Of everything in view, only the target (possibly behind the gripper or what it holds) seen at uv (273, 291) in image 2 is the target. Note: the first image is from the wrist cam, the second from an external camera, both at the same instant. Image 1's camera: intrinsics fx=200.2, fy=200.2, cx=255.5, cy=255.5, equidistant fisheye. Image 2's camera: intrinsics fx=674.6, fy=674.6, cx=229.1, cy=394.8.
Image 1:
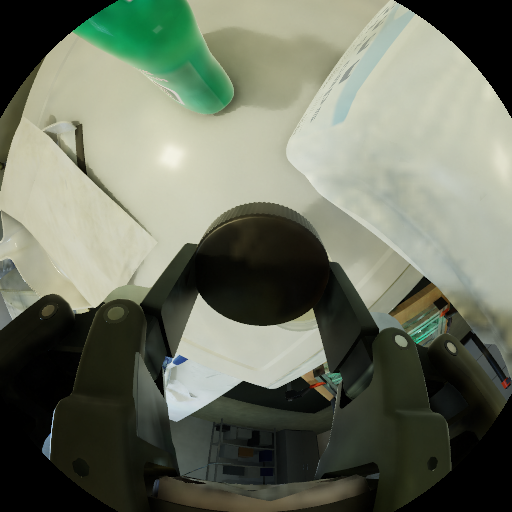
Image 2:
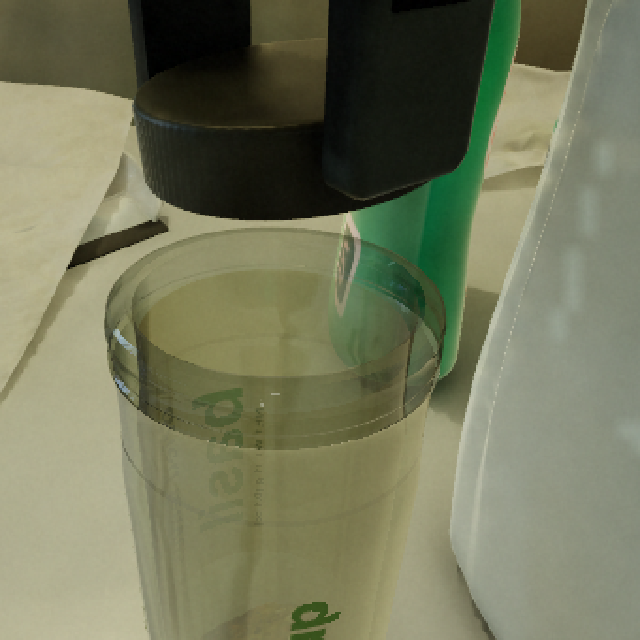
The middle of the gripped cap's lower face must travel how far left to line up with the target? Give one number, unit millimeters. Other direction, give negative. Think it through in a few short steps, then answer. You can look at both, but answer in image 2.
Leading end at (293,156), target at (273,291)
Gap along the axis ≈ 6.8 mm
Pushed straight on, it lands at (291,195)
Its miss has a component of 15.1 px right
Scale that way ≈ 6.45 px/mm
Offset = 15.1 / 6.45 = 2.3 mm
Final answer: 2.3
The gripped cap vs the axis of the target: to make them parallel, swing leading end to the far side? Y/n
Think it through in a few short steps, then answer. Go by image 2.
Leading end at (293,156)
10 mm back along its center line: (290,94)
If it were straight, that would be at (296,93)
The difference has a component of 0.7 px to the near side
At about 1.48 px/mm, that's 0.7 / 1.48 = 0.5 mm
Its back end leans asin(0.5 / 10) = 3° that way, so its leading end points to the far side
Final answer: no
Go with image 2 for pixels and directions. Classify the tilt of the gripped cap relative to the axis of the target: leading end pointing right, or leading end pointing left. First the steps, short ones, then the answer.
Leading end at (293,156)
10 mm back along its center line: (290,94)
If it were straight, that would be at (296,93)
The difference has a component of 5.7 px left
At about 6.21 px/mm, that's 5.7 / 6.21 = 0.9 mm
Its back end leans asin(0.9 / 10) = 5° that way, so its leading end points right
Final answer: right
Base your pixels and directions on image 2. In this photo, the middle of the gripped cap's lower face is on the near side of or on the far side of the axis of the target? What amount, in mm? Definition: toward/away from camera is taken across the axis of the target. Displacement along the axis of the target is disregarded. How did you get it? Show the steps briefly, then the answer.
Image 2: leading end at (293,156), target at (273,291)
Image 1: leading end at (261,262), target at (306,303)
Let g be the gap along the axis, d the offset away from image 2's camera, and s the offset to the right in image 2
s ≈ 2.3 mm
In image 2 it looks 22.8 mm out along the axis: 0.88 g + 0.47 d - 0.01 s = 22.8
In image 1 it looks -20.8 mm out along the axis: 0.66 g - 0.68 d - 0.31 s = -20.8
Solving: g = 6.7 mm, d = 36.0 mm
Final answer: far side, 36.0 mm
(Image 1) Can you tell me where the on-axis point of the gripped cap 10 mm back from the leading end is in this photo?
(260,277)
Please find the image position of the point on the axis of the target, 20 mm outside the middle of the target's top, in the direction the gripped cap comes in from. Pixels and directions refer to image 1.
(314,331)
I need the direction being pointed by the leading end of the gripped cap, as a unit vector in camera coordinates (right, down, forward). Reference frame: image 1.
[0.05, -0.52, 0.85]
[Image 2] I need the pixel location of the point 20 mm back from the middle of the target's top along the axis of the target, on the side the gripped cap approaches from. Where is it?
(277,138)
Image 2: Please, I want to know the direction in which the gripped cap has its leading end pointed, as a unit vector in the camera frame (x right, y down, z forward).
[0.11, 0.77, 0.62]
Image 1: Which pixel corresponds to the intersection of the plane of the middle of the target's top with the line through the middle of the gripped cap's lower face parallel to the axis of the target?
(261,255)
